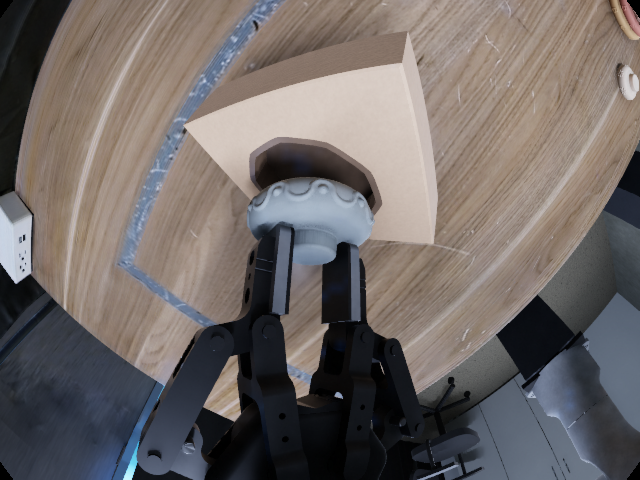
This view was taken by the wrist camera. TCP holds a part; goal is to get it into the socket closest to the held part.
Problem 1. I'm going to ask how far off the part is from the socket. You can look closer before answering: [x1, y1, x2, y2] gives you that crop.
[230, 70, 470, 310]
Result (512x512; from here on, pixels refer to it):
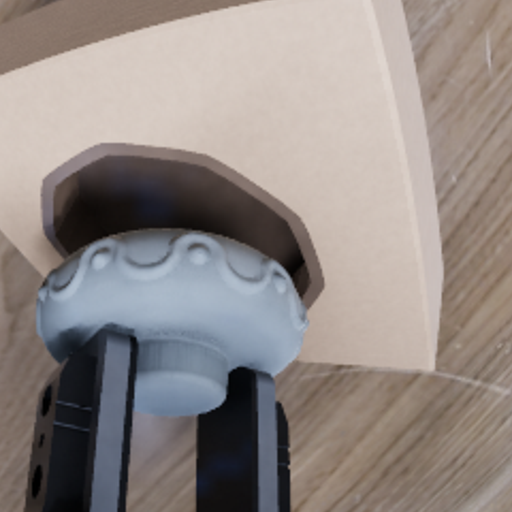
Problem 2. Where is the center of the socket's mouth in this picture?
[174, 256]
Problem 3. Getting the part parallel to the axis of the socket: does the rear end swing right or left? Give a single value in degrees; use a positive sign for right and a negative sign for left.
-16
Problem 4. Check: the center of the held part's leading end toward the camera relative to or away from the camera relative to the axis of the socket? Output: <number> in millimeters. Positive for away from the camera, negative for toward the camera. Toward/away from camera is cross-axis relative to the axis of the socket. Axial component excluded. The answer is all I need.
0.3
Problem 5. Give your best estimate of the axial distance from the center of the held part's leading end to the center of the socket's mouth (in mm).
10.4 mm
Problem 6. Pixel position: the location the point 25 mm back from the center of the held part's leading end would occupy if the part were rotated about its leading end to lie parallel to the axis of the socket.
[136, 387]
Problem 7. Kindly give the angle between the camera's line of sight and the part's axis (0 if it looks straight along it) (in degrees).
59°
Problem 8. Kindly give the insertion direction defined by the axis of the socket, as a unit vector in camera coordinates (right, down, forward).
[0.30, -0.86, 0.41]
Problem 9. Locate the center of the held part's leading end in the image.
[172, 294]
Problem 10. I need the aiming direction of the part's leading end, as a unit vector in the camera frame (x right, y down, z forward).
[0.02, -0.91, 0.40]
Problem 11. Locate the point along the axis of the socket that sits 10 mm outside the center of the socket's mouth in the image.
[161, 288]
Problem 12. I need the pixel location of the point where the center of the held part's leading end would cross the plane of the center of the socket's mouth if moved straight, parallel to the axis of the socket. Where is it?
[185, 261]
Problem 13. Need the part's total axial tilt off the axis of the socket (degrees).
16°
